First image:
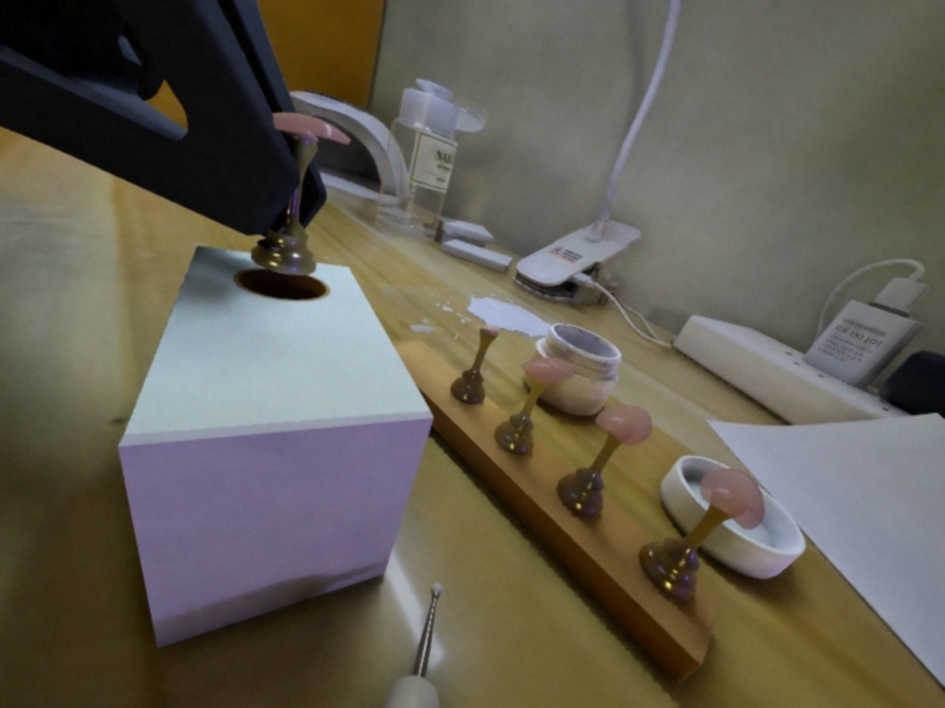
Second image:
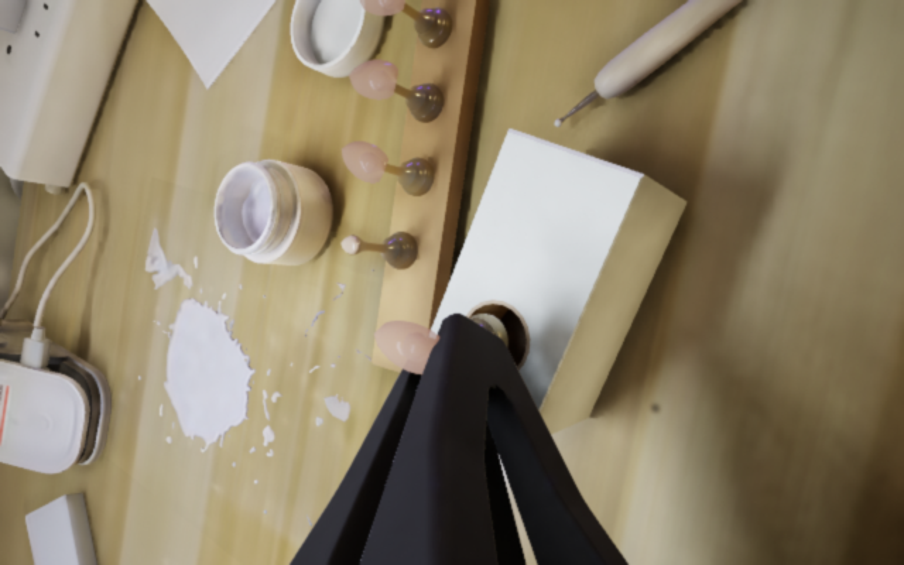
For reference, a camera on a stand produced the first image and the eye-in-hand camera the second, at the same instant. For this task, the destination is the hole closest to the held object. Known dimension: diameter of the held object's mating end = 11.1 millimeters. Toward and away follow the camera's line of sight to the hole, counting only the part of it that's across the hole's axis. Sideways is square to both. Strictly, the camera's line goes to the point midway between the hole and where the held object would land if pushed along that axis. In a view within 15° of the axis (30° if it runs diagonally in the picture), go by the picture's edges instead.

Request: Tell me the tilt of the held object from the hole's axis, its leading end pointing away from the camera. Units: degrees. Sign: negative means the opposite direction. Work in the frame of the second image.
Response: -4
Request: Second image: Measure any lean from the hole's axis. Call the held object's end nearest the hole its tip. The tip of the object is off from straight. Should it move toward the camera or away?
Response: away
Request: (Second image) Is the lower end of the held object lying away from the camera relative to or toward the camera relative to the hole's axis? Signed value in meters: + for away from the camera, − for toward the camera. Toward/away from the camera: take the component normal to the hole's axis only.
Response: -0.0004
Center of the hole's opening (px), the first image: (284, 283)
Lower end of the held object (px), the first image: (284, 265)
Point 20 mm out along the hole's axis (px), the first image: (291, 177)
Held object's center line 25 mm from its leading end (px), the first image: (302, 123)
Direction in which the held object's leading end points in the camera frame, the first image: [-0.33, 0.87, 0.38]
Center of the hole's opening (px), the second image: (493, 340)
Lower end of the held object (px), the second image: (486, 340)
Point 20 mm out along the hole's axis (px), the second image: (442, 345)
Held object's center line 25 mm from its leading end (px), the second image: (408, 348)
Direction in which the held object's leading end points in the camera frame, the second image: [0.60, 0.02, 0.80]
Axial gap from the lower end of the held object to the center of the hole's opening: 0.0039 m
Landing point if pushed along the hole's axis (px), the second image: (495, 339)
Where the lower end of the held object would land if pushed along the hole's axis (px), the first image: (283, 283)
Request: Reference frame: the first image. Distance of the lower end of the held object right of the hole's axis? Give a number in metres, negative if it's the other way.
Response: -0.0003
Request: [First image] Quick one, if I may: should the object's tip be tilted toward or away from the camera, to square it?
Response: Away
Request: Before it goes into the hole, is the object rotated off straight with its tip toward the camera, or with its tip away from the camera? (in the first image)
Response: It's rotated with its tip toward the camera.
